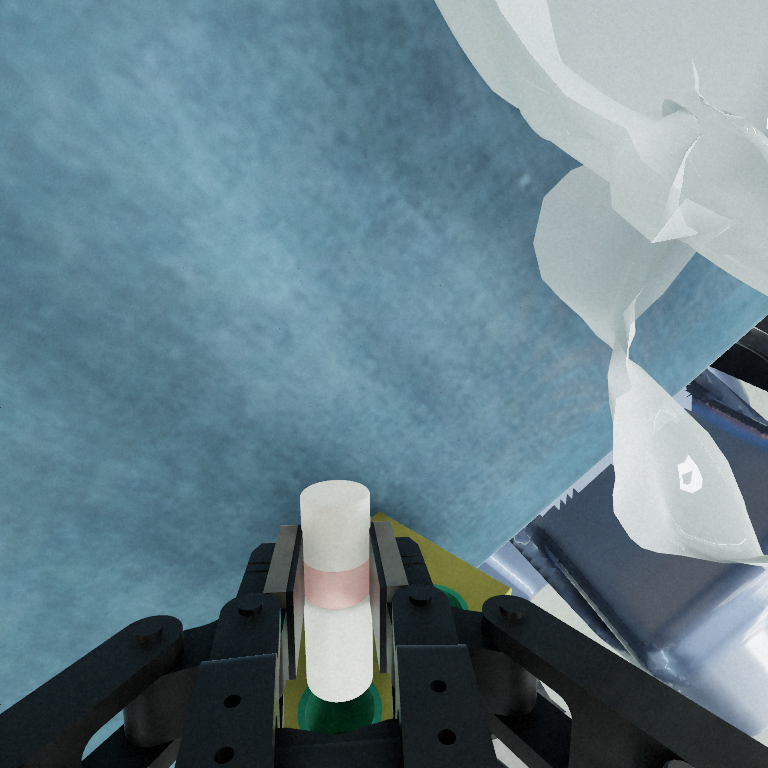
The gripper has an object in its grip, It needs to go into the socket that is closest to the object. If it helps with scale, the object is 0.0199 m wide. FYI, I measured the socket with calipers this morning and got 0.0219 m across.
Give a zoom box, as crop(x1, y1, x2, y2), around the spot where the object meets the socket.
crop(160, 370, 540, 750)
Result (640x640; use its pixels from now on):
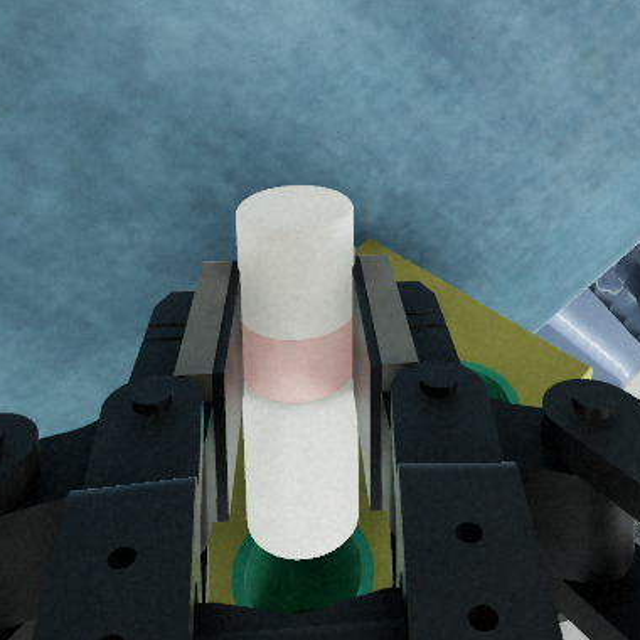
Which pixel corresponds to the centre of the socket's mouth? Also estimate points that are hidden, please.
(303, 570)
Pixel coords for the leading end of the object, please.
(303, 518)
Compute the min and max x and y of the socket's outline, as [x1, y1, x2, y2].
[244, 515, 361, 632]
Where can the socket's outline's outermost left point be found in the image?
(243, 576)
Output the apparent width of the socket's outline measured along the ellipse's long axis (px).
122
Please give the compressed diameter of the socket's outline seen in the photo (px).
113
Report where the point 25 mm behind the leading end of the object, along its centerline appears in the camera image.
(300, 393)
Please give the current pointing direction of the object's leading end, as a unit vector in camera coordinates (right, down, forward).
[0.01, 0.98, 0.19]
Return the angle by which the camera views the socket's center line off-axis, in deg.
33
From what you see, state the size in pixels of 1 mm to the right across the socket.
5.4
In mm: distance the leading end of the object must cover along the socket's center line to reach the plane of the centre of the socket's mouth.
14.2 mm
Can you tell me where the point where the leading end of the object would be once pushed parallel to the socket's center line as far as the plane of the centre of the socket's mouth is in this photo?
(305, 568)
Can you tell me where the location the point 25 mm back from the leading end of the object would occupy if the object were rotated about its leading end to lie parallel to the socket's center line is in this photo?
(299, 419)
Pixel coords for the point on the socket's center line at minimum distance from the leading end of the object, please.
(301, 519)
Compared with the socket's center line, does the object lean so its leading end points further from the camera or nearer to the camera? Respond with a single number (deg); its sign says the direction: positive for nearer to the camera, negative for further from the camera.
14
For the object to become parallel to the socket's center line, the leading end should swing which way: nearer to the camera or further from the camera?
further
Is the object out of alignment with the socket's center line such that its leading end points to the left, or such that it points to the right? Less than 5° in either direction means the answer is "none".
none
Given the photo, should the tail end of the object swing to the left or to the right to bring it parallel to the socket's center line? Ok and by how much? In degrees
1° left
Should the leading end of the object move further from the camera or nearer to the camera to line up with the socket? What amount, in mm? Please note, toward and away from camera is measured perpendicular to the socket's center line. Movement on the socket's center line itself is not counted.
0.2 mm nearer
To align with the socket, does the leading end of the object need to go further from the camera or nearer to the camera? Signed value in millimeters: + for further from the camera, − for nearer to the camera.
-0.2
